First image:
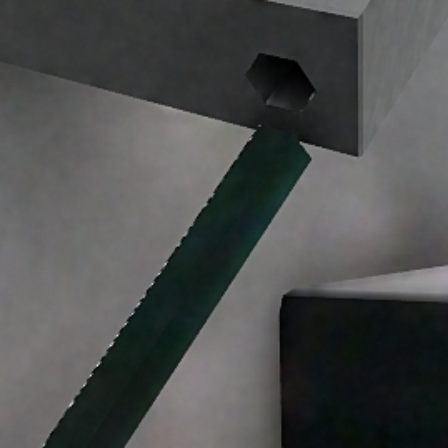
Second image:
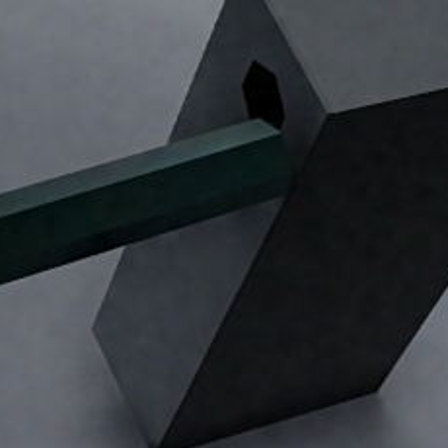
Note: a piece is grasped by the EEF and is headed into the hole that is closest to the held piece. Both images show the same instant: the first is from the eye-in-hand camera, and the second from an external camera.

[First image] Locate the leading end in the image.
(279, 149)
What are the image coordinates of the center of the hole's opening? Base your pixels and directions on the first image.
(280, 83)
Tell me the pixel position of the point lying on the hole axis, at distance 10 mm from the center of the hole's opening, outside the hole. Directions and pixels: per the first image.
(236, 148)
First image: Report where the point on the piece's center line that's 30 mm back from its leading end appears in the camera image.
(141, 357)
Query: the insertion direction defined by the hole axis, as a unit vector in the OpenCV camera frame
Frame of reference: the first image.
[0.54, -0.79, 0.29]
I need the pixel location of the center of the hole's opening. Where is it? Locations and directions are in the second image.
(263, 101)
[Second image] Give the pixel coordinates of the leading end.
(270, 156)
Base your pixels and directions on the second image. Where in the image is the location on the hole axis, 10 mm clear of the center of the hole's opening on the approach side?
(175, 120)
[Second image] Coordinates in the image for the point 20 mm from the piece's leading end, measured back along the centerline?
(91, 211)
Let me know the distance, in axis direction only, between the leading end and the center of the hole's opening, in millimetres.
2.9 mm
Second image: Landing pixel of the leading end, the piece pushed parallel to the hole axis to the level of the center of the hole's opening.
(296, 151)
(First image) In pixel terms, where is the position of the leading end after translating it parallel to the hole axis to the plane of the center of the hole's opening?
(291, 130)
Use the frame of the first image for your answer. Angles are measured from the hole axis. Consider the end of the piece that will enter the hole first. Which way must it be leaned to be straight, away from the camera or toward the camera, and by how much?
Away from the camera, 3°
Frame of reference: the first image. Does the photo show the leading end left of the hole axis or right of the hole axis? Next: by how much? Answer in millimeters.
Right, 4.0 mm
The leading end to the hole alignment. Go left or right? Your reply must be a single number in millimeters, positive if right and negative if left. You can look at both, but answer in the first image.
-4.0
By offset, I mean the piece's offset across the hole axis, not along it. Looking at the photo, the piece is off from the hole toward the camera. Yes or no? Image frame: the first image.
No
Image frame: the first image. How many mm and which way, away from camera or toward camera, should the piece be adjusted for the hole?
5.9 mm toward the camera.
